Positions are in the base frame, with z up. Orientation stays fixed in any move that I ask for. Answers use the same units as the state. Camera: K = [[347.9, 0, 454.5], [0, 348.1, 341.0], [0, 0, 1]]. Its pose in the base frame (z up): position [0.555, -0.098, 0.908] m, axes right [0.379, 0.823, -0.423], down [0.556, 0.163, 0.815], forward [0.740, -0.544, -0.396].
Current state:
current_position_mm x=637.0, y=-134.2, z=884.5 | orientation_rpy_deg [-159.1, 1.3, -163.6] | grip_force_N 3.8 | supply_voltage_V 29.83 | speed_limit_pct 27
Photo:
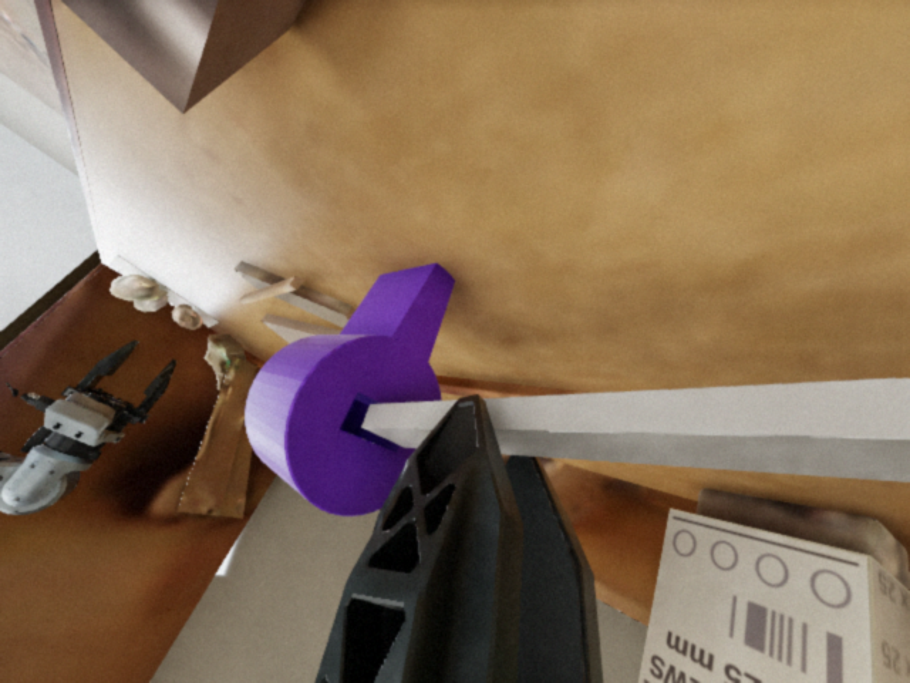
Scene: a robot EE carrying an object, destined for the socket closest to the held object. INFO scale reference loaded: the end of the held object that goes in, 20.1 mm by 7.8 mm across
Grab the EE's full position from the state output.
x=637.0, y=-134.2, z=884.5
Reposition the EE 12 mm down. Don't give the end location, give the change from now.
x=0.0, y=0.0, z=-12.0
